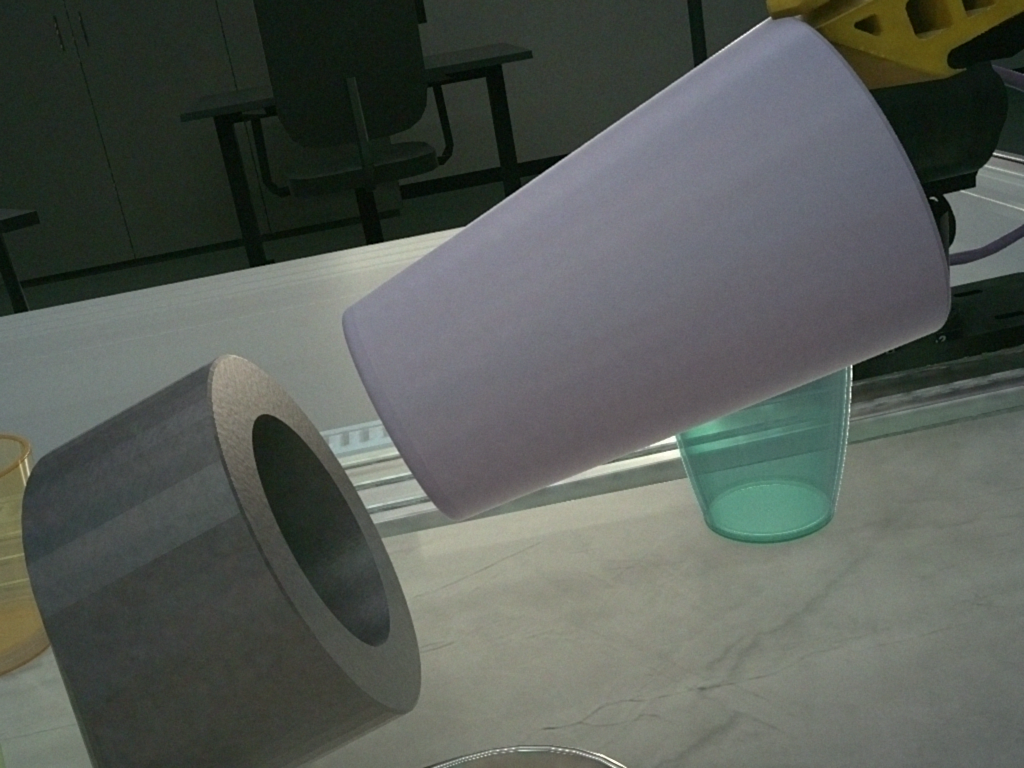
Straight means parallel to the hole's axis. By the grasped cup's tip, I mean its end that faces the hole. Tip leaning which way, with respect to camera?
Toward the camera.
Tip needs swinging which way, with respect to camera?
Away from the camera.
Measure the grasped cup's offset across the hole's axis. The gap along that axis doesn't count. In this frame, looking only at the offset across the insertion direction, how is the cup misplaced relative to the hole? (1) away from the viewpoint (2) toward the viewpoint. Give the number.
2
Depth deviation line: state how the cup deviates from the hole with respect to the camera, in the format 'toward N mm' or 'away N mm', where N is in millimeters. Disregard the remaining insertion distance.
toward 9.5 mm
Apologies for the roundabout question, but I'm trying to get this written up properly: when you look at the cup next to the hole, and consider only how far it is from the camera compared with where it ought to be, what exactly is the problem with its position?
It's too close to the camera
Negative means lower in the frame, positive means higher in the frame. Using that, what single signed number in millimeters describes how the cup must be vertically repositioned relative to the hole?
-15.9 mm
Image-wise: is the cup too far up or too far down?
Too far up
